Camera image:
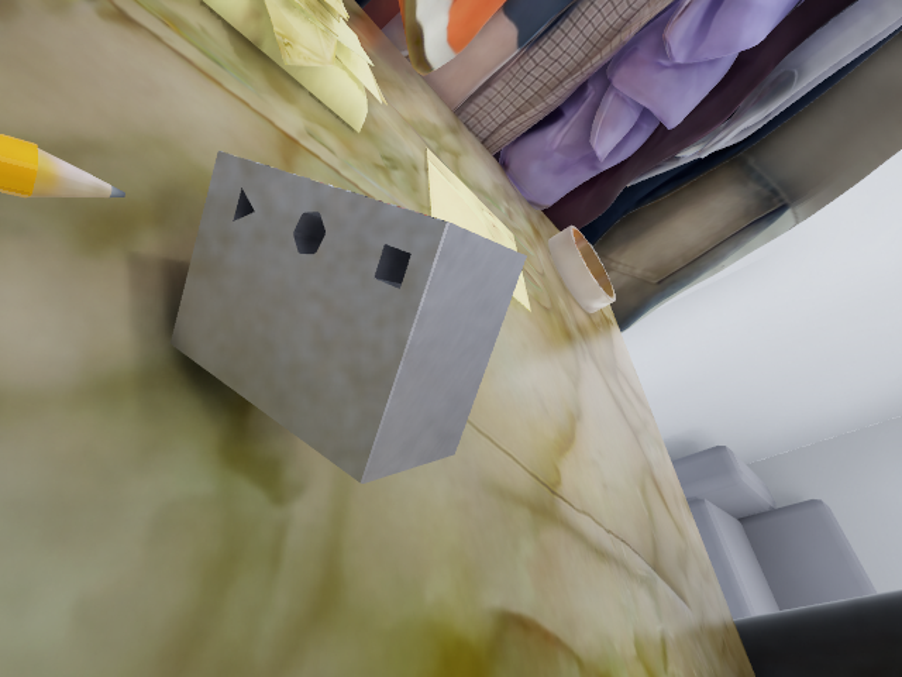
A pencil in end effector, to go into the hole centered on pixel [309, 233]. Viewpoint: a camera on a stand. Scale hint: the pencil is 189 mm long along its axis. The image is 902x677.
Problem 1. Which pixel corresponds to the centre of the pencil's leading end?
(124, 194)

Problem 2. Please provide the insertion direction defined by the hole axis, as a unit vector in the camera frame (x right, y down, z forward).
[0.53, 0.03, 0.85]

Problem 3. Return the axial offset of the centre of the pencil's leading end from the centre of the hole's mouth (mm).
28.4 mm

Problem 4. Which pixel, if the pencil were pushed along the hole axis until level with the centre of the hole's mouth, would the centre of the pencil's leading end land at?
(275, 233)

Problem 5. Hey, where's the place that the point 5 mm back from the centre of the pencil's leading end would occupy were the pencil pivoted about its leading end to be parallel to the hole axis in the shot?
(87, 185)

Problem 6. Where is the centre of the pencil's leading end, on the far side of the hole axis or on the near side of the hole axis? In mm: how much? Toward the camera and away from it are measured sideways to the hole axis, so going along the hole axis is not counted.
Far side, 9.8 mm

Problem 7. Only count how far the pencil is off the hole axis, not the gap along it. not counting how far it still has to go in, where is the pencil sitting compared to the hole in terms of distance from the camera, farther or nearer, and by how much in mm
farther, 9.8 mm

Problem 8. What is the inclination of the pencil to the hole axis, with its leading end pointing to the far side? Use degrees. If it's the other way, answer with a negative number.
-8

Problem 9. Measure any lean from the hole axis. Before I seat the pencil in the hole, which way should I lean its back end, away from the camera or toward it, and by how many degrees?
Toward the camera, by 8 degrees.

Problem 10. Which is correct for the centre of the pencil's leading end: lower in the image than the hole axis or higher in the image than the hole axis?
Lower

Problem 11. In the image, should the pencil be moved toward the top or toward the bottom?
Top
